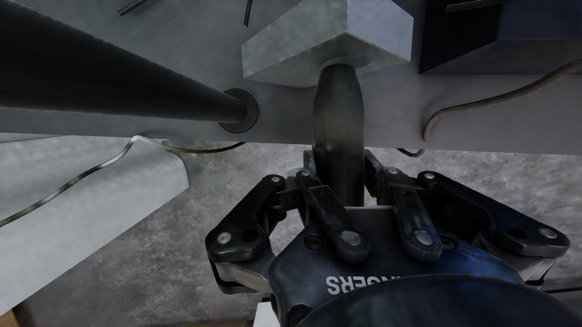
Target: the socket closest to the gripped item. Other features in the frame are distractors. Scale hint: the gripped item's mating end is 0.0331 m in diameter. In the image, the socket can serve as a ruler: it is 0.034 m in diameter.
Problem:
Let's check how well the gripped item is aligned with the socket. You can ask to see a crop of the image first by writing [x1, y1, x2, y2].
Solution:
[210, 40, 410, 240]
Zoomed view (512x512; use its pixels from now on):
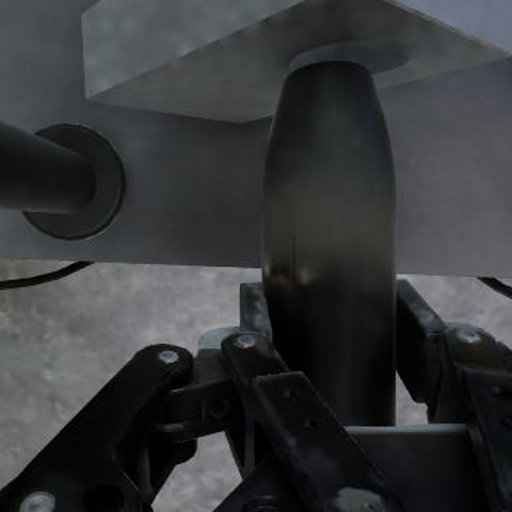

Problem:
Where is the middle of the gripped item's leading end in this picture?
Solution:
(326, 75)

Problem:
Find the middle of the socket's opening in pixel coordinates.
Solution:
(349, 61)

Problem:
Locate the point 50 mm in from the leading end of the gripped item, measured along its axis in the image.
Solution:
(327, 247)

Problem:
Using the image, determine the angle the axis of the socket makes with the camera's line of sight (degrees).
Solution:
74°

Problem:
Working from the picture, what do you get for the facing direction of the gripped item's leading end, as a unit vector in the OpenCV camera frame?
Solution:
[-0.02, -1.00, -0.07]

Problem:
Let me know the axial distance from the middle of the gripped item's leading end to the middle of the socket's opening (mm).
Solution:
3.2 mm

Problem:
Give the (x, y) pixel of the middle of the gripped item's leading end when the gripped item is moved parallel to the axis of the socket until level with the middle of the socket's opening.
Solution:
(326, 63)

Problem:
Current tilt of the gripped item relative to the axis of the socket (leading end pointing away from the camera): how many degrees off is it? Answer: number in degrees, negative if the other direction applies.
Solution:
5

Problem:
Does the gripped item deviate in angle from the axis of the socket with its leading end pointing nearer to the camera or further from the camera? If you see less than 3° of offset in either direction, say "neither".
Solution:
further

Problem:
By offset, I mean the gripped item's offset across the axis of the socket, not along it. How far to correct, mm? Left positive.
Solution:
-6.4 mm

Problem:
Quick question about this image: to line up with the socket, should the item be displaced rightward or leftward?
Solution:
It should be displaced rightward.

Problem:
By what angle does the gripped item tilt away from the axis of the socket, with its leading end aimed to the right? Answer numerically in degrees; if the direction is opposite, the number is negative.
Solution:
-1

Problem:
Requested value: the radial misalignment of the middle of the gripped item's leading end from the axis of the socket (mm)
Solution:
6.4 mm
